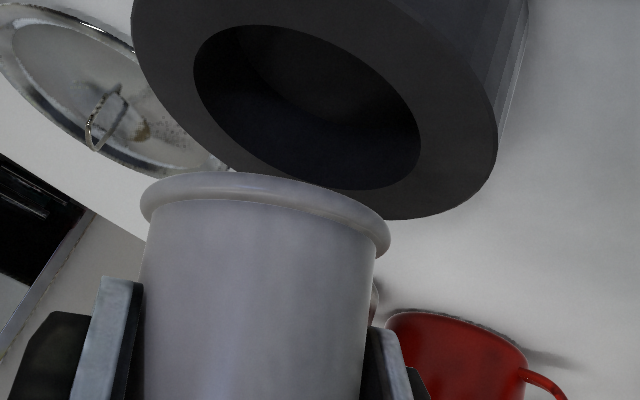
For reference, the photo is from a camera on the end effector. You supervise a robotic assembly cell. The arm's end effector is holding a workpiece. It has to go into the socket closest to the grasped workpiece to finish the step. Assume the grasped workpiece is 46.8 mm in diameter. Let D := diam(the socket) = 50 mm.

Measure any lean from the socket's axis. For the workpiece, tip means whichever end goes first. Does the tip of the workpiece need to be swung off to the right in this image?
Yes.

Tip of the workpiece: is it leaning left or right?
Left.

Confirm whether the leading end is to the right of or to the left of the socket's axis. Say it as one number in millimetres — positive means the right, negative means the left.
2.1

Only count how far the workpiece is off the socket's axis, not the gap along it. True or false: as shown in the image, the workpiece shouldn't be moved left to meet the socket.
False

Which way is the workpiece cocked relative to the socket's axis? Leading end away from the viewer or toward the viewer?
toward

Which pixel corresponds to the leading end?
(269, 216)

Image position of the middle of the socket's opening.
(303, 121)

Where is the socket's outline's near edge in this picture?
(338, 46)

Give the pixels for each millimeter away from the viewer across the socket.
2.6

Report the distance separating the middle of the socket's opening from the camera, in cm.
10.9 cm

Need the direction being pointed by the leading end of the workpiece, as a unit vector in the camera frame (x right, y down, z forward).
[0.12, -0.93, 0.34]

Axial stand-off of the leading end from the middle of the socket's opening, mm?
22.3 mm

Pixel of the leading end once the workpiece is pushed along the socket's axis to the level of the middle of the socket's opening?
(311, 127)

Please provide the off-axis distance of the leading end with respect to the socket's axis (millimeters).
2.2 mm
